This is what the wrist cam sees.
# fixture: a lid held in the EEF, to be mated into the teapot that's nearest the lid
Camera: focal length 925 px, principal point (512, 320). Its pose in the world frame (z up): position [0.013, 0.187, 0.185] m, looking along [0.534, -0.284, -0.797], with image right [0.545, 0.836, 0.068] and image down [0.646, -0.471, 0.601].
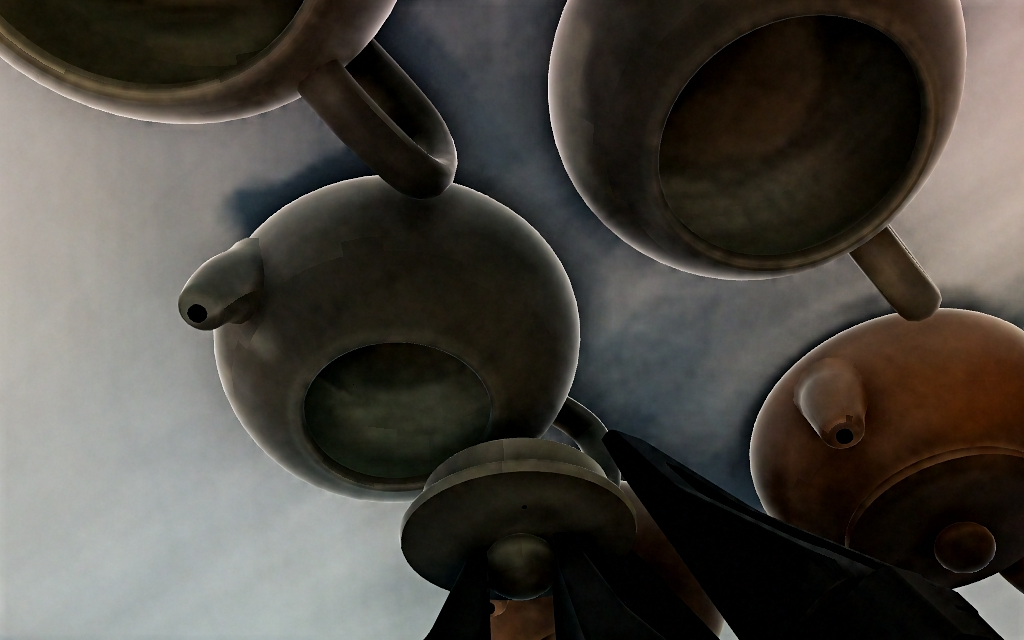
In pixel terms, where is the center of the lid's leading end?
(515, 494)
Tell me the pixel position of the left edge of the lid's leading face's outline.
(422, 496)
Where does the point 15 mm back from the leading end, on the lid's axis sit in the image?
(520, 562)
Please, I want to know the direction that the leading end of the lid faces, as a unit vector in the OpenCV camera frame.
[-0.05, -0.70, 0.71]
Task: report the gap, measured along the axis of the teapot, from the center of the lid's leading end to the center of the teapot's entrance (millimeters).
20
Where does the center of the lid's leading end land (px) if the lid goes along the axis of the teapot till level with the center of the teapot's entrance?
(509, 424)
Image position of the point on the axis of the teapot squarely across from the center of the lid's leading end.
(395, 489)
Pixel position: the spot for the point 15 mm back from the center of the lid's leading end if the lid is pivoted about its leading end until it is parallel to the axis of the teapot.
(521, 556)
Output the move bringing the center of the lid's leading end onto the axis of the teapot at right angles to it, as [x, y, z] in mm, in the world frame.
[-15.1, -17.7, 0.0]
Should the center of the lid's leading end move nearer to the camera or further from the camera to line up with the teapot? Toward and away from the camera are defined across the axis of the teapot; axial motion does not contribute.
Nearer
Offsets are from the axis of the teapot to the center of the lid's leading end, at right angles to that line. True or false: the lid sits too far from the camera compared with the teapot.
True
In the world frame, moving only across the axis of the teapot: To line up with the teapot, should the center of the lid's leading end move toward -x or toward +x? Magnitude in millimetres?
15 mm -x
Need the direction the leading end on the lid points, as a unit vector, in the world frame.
[-0.10, 0.08, -0.99]
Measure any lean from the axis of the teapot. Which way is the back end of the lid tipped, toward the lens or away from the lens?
Away from the lens
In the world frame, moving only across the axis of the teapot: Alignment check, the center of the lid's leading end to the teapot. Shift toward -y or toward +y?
-y
